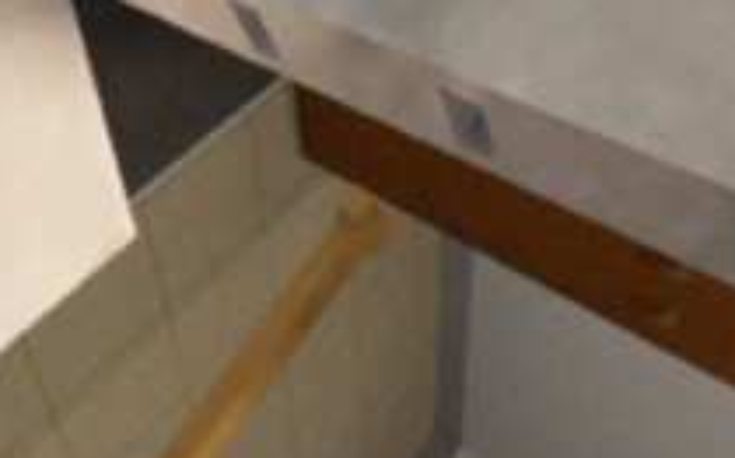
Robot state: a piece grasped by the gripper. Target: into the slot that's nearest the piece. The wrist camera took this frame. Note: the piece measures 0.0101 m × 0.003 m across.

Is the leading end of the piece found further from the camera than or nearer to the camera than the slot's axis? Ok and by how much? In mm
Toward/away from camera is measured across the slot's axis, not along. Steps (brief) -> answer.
Leading end at [376, 208], slot at [468, 125]
Gap along the axis ≈ 15.4 mm
Pushed straight in, it lands at [447, 108]
Its miss has a component of 1.9 px nearer to the camera
Scale that way ≈ 3.14 px/mm
Offset = 1.9 / 3.14 = 0.6 mm
Final answer: 0.6 mm nearer
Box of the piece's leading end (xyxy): [355, 183, 396, 231]
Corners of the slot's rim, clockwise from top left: [437, 87], [480, 105], [496, 161], [457, 143]
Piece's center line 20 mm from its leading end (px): [272, 347]
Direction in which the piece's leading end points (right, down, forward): [0.61, -0.75, 0.24]
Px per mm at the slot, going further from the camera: 3.1
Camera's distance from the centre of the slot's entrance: 12.3 cm
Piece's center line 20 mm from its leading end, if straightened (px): [275, 349]
